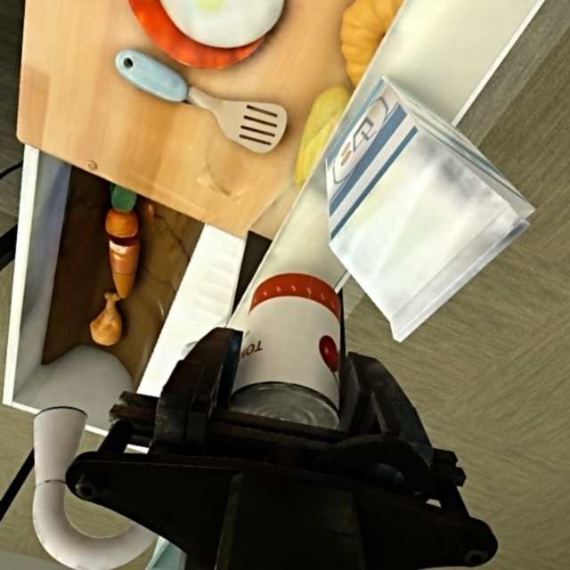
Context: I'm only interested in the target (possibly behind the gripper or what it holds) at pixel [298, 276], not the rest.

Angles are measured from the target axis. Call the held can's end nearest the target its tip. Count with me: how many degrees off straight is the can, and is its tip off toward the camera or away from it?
7 degrees, toward the camera.
